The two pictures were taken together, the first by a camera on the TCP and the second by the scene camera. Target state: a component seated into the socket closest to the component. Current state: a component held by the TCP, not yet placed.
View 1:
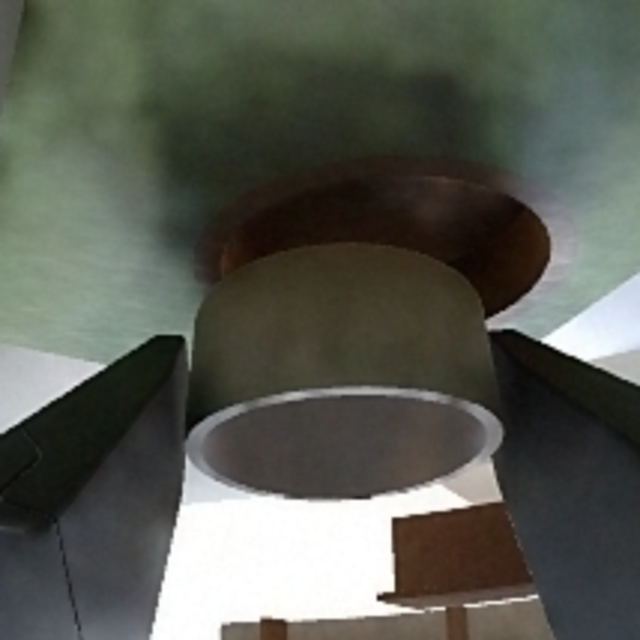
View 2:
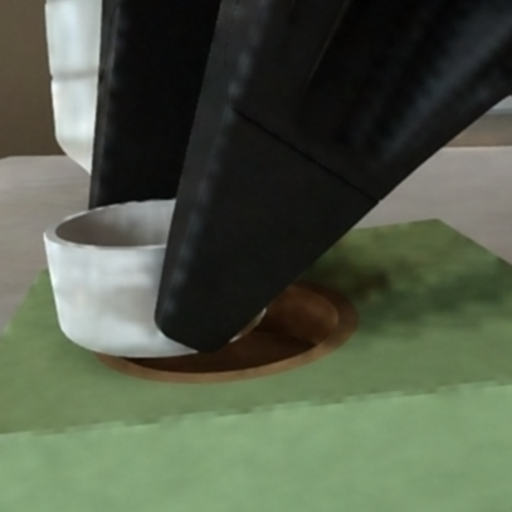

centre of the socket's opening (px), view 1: (387, 275)
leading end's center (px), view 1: (339, 317)
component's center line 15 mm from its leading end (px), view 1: (343, 421)
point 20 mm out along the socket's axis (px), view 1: (395, 429)
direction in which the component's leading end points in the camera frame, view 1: [-0.01, -0.78, 0.63]
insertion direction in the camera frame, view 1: [0.00, -0.81, 0.58]
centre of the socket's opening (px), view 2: (221, 321)
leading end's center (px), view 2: (162, 319)
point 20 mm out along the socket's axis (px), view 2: (207, 218)
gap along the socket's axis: 1 mm
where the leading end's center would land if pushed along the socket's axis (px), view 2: (163, 325)
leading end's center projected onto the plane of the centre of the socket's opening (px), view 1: (339, 309)
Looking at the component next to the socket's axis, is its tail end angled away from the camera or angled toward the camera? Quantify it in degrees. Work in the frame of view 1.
toward, 3.3°
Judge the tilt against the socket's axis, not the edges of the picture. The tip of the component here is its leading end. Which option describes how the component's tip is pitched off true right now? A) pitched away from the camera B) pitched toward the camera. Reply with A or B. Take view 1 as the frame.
A
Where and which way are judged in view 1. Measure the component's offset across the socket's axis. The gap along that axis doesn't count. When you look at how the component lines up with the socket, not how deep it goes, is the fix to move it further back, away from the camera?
No
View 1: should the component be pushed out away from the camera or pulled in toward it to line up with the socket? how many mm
pulled in toward the camera, 9 mm
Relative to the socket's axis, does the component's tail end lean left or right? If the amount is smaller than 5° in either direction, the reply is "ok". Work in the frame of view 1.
ok
